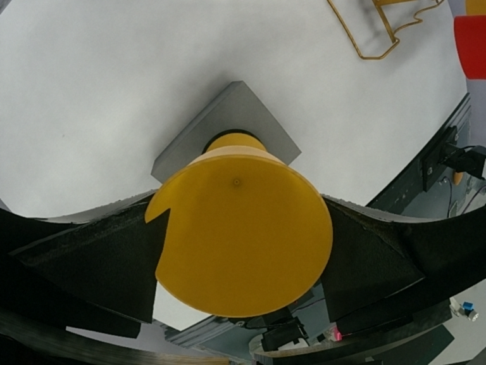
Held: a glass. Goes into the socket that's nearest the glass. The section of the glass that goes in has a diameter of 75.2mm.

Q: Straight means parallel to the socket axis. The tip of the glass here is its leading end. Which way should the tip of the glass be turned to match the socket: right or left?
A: Left

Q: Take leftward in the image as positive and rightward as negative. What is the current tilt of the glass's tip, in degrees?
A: -14°

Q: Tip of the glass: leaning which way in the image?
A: Right

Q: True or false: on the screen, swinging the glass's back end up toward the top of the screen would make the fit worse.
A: True

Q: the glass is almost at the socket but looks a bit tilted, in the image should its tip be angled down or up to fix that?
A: its tip should be angled up.
